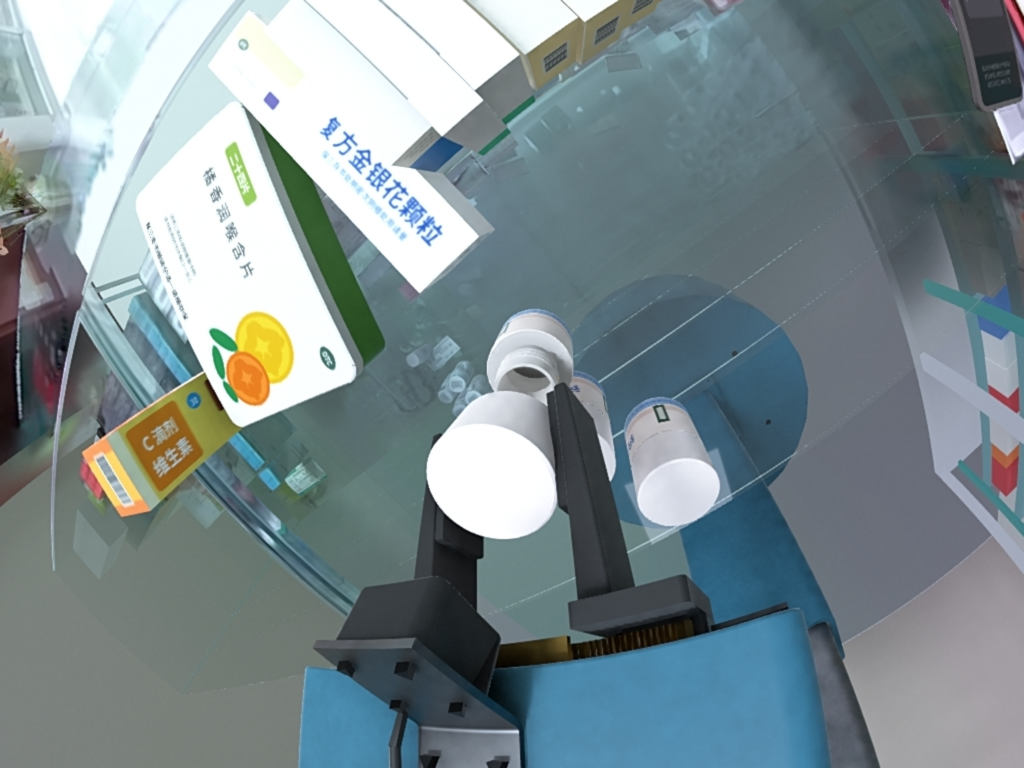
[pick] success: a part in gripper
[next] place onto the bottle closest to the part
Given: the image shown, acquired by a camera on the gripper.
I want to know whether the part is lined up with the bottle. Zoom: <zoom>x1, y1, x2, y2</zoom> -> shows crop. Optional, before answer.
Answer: <zoom>350, 280, 600, 530</zoom>
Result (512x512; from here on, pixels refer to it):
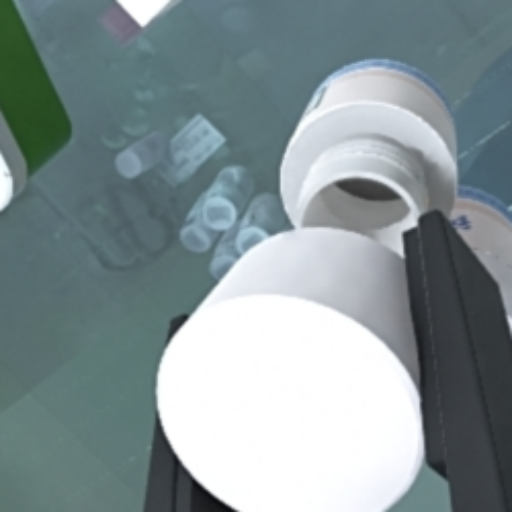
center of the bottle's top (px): (358, 230)

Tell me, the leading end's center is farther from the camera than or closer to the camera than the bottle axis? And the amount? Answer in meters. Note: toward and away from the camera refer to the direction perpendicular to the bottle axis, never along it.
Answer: farther, 0.003 m
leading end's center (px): (330, 339)
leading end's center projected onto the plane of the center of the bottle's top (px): (352, 242)
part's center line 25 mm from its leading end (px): (287, 419)

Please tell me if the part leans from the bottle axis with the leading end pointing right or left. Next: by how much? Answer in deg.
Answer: right, 8 deg

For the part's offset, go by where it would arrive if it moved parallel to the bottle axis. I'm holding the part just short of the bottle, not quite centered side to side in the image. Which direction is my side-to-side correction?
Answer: Rightward.

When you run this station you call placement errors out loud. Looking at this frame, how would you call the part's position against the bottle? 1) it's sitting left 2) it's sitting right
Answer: 1

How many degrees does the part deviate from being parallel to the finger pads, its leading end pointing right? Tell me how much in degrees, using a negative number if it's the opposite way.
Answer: 0
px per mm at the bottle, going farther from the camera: 4.5

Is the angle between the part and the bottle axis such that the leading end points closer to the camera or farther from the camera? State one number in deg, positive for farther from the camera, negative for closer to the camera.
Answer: 2

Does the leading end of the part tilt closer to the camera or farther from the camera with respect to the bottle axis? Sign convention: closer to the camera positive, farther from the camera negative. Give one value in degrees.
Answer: -2
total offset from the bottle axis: 0.003 m
